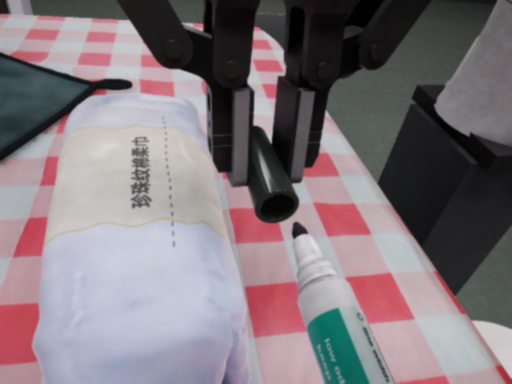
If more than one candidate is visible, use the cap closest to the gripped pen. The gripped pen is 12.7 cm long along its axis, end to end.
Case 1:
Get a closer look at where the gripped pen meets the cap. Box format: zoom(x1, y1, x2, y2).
zoom(220, 140, 370, 290)
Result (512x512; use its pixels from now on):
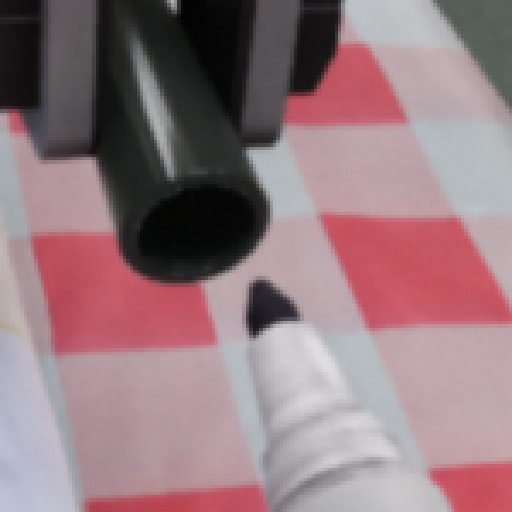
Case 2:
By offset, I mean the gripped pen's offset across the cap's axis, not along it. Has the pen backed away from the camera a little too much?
No
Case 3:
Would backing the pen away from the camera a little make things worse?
No
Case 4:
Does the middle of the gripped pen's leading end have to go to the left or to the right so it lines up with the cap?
Left
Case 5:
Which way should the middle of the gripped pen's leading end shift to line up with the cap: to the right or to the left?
Left
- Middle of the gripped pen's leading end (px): [258, 283]
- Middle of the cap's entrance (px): [196, 231]
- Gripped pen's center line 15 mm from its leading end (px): [308, 409]
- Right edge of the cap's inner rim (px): [253, 208]
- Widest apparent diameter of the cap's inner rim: 122 px
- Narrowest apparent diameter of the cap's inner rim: 82 px
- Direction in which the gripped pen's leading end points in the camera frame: [-0.23, -0.69, 0.68]
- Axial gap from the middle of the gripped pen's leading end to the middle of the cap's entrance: 11.0 mm
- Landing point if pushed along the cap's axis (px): [226, 205]
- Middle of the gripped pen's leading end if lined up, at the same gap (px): [226, 309]
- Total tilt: 2.2°
